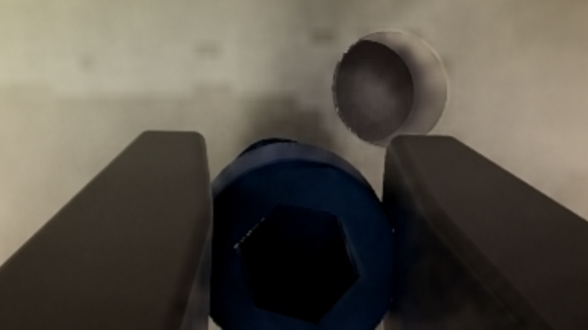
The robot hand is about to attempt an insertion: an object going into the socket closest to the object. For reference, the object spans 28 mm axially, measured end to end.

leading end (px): [276, 189]
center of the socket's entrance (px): [390, 88]
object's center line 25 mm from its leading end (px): [293, 251]
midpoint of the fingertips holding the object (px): [272, 211]
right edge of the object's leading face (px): [329, 189]
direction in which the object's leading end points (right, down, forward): [0.04, 0.03, 1.00]
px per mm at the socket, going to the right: 12.5
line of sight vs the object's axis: 9 deg
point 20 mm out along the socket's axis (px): [439, 84]

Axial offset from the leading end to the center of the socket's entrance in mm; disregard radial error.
Hard to tell when looking along the axis: roughly 0 to 6 mm. A side view would help.
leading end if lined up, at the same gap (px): [393, 88]
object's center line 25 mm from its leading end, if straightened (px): [317, 207]
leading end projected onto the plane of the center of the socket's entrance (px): [274, 188]

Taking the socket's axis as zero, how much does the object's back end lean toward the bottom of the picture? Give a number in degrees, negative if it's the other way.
6

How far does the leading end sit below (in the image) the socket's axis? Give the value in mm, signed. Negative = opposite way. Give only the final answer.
8

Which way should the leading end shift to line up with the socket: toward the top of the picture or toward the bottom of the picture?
up

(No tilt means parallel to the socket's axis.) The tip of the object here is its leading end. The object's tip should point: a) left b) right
a

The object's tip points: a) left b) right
b
